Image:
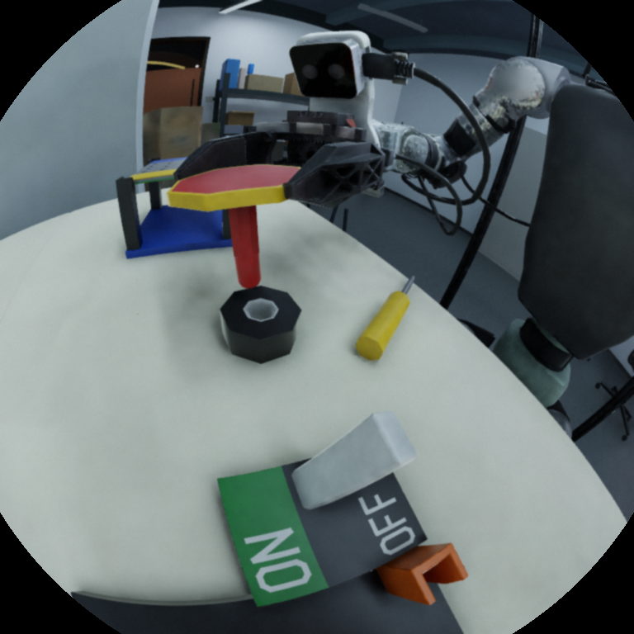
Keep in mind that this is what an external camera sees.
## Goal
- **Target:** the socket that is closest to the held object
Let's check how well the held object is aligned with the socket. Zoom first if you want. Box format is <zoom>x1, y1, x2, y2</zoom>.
<zoom>160, 200, 320, 360</zoom>
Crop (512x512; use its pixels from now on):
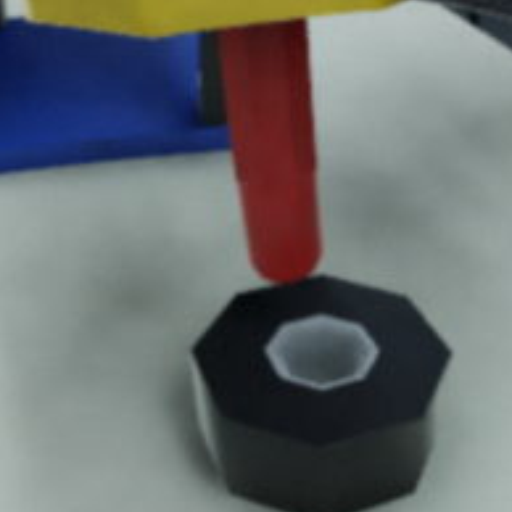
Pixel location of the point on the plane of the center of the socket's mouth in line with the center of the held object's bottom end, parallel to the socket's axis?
(287, 329)
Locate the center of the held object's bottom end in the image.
(287, 266)
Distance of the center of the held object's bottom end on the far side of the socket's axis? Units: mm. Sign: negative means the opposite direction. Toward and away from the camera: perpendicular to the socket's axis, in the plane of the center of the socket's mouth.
6.0
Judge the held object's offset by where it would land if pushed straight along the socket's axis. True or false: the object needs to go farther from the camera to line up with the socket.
False
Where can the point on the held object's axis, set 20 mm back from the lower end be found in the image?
(275, 163)
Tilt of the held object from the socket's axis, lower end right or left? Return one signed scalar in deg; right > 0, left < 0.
6.4
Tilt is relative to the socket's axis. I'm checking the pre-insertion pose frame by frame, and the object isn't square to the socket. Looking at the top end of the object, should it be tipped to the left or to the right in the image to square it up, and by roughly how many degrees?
To the right, about 6.4°
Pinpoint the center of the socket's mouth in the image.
(321, 350)
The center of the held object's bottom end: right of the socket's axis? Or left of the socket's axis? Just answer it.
Left
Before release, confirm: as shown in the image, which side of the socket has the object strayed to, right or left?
Left
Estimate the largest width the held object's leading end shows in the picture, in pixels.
68
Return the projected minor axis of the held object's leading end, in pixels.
38
